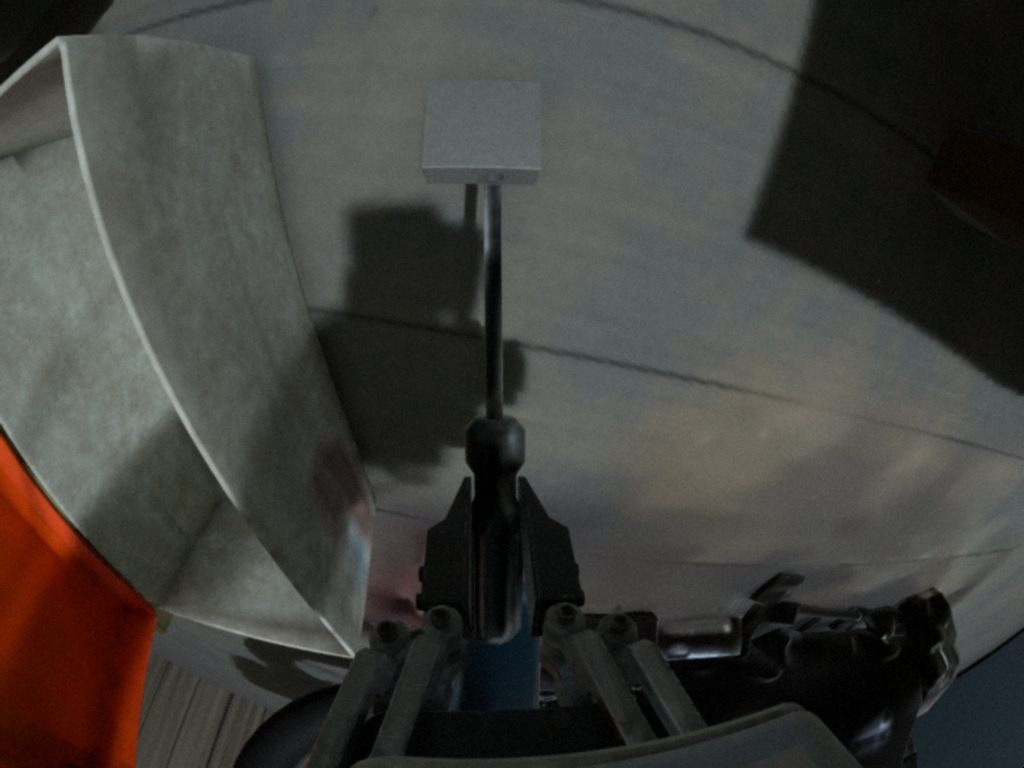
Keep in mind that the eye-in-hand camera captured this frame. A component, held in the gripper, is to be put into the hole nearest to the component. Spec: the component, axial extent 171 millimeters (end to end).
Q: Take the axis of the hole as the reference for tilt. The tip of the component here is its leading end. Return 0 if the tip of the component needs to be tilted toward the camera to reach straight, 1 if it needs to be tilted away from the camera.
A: 1
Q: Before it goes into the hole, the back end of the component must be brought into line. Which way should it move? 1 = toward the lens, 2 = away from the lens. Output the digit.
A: 1
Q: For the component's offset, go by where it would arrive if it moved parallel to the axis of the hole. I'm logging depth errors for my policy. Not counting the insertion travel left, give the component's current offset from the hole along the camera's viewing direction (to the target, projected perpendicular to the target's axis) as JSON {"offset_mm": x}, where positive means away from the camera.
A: {"offset_mm": 2}
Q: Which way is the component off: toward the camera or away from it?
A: Away from the camera, 2 mm.
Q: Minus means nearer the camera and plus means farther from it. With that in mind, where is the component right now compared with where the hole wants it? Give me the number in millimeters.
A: +2 mm
